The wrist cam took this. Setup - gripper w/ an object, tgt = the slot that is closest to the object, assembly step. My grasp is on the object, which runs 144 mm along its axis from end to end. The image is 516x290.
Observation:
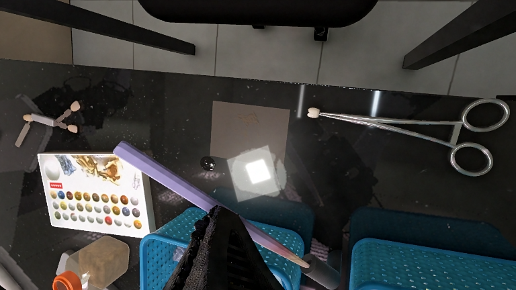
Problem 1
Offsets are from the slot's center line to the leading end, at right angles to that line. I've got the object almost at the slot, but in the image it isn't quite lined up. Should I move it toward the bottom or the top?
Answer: top

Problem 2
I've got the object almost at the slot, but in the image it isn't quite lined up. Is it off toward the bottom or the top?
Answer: bottom

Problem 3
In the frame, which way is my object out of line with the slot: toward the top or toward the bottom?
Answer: bottom

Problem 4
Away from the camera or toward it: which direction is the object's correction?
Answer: Away from the camera.

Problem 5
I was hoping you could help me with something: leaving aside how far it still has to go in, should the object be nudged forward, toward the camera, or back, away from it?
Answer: back

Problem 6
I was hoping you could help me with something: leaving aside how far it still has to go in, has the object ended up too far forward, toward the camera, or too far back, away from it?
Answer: forward
